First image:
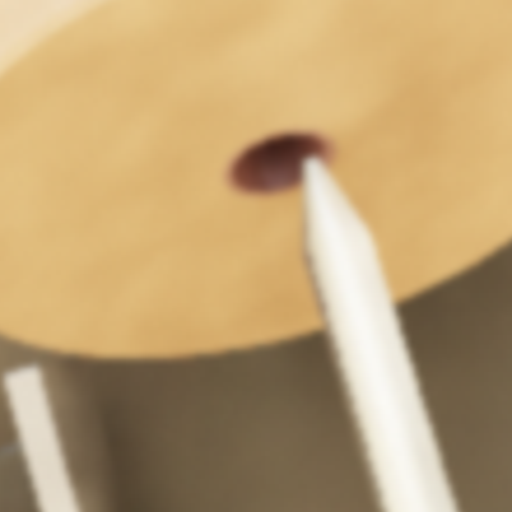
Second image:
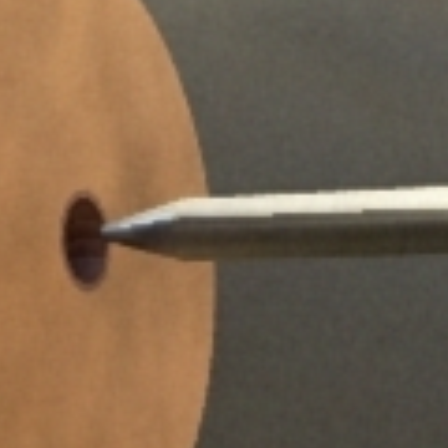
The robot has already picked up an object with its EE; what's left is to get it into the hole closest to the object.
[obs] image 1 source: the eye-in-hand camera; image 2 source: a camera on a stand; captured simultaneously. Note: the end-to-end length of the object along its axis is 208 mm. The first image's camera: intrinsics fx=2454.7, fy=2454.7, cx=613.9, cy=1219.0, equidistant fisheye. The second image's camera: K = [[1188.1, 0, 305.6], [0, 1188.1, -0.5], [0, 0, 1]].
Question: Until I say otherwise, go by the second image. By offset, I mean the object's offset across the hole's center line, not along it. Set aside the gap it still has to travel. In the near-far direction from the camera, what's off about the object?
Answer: It's too far from the camera.

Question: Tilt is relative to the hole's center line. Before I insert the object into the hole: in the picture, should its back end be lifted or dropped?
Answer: Lifted

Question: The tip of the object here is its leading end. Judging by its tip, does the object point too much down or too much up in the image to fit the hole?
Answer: up

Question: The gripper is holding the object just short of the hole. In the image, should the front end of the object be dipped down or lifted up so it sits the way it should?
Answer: down
